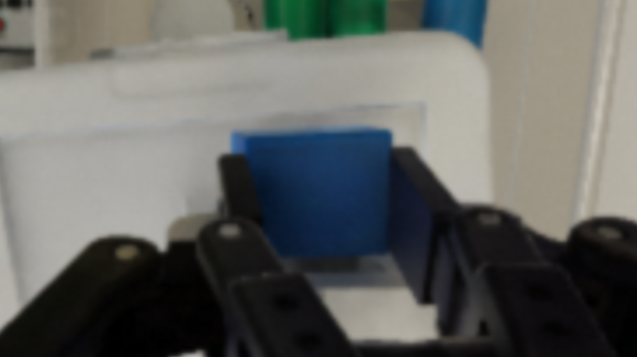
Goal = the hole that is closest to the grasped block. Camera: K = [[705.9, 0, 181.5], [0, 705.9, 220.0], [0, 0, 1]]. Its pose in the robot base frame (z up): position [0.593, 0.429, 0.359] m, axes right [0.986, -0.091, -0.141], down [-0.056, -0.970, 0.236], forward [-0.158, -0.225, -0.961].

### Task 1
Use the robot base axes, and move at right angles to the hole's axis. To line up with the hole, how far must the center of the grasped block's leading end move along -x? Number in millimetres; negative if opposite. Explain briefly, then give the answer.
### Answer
Move right ≈ -0.5 mm, along [1.00, -0.08, 0.04]
Move to the far side ≈ 1.8 mm, along [0.04, 0.00, -1.00]
x: -0.5 × 1.0 + 1.8 × 0.04 = -0.4 mm
Answer: 0.4
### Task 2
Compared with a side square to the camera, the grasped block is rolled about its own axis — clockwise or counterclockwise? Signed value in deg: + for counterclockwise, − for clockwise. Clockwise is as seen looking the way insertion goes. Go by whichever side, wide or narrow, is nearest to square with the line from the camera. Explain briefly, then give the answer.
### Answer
Across its leading end, its midline runs from (234, 252) to (380, 246)
Square to the camera, that would run from (234, 248) to (383, 250)
So it's rolled about 11° counterclockwise
Answer: 11
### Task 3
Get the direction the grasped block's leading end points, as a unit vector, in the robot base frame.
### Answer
[-0.06, -1.00, 0.02]
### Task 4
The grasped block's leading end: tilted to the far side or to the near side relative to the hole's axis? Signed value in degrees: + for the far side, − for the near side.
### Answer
-1
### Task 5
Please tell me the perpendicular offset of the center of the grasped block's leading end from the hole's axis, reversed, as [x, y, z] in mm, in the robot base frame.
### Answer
[-0.4, 0.0, -1.9]
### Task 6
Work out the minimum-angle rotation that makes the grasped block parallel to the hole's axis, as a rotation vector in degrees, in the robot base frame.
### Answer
[1, 0, -1]
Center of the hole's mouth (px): (305, 262)
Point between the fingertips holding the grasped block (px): (311, 183)
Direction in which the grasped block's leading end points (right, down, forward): [0.03, 0.98, 0.21]
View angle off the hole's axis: 73°
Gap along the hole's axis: 3.9 mm
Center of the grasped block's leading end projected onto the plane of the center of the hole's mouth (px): (307, 264)
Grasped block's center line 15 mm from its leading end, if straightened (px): (309, 190)
